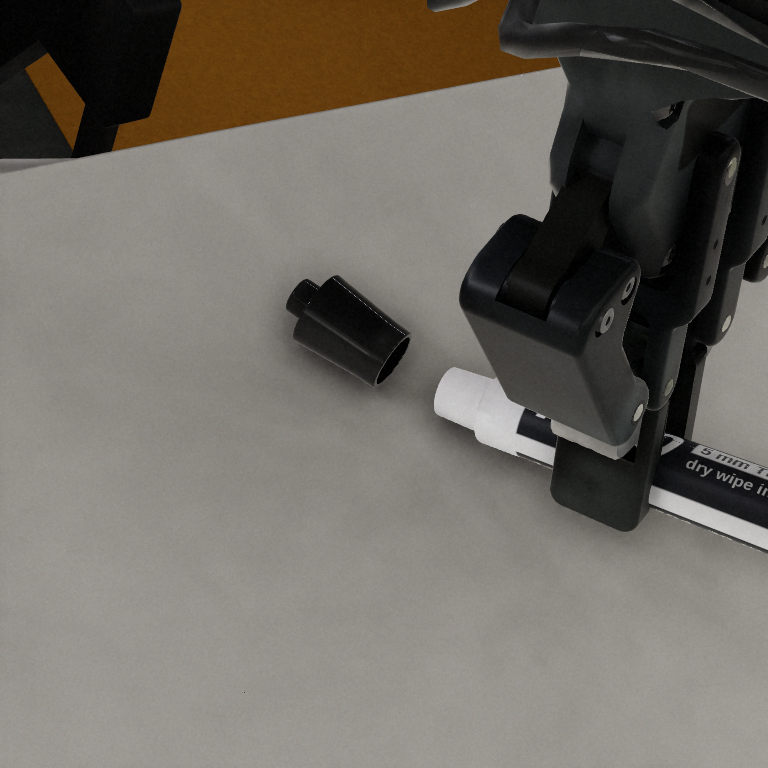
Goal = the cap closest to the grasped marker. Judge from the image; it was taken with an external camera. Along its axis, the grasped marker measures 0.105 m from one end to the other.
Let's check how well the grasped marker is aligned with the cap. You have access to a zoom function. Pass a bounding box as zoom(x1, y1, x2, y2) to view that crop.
zoom(340, 260, 600, 520)
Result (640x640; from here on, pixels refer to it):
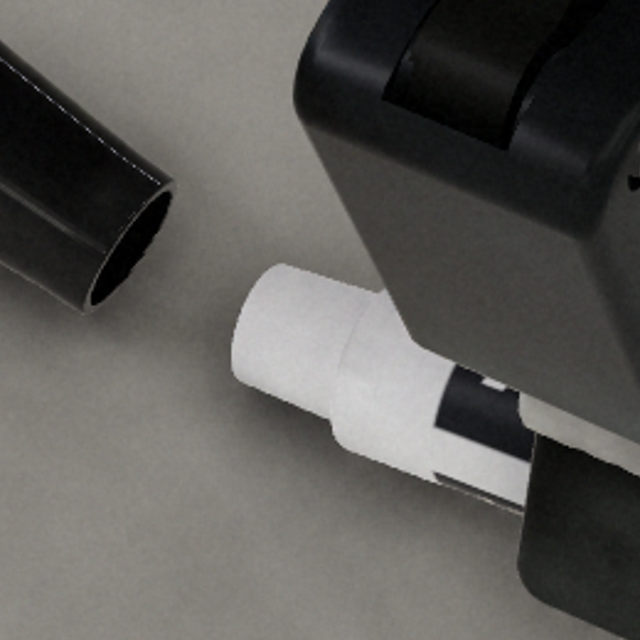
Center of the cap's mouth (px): x=130, y=248
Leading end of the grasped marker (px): x=263, y=323
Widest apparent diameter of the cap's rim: 138 px
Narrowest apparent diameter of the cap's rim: 27 px
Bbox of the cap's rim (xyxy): [90, 190, 171, 305]
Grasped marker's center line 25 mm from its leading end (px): x=492, y=408
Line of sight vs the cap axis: 79°
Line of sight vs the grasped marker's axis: 66°
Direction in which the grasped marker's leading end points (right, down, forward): [-0.85, -0.32, 0.42]
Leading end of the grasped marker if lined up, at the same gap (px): x=248, y=329
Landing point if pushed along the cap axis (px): x=146, y=242
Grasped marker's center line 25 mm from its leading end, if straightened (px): x=477, y=470
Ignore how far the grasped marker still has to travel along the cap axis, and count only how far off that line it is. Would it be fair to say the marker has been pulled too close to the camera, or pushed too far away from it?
pushed
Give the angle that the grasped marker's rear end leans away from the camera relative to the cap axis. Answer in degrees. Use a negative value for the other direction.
-15
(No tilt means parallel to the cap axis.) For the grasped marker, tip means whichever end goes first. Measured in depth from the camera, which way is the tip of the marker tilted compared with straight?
Away from the camera
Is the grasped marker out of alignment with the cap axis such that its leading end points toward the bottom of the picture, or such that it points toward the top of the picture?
Down
